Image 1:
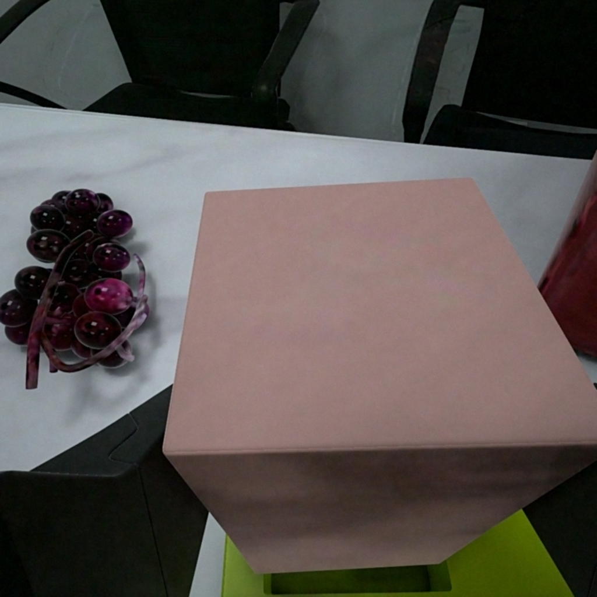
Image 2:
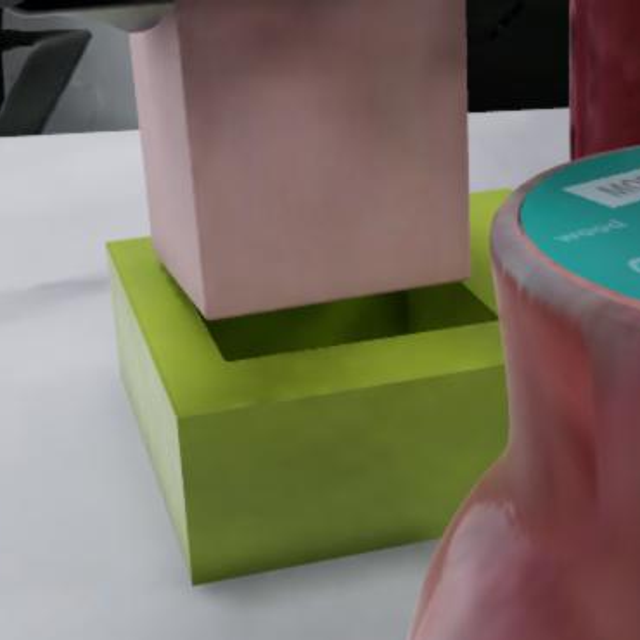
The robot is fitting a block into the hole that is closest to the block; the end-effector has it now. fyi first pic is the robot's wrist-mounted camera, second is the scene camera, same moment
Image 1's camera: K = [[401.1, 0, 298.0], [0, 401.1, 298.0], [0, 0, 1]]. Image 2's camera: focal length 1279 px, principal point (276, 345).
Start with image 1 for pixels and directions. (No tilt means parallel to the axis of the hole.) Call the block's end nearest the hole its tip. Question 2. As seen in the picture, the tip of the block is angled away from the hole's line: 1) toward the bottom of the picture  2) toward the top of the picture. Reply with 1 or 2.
1
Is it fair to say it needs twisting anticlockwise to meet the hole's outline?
No
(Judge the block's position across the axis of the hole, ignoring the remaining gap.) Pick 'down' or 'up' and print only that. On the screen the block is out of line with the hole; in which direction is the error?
up
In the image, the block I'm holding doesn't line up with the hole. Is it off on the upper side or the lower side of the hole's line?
upper
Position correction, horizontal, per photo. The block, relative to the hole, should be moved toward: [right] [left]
Right
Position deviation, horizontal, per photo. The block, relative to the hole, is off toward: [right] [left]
Left
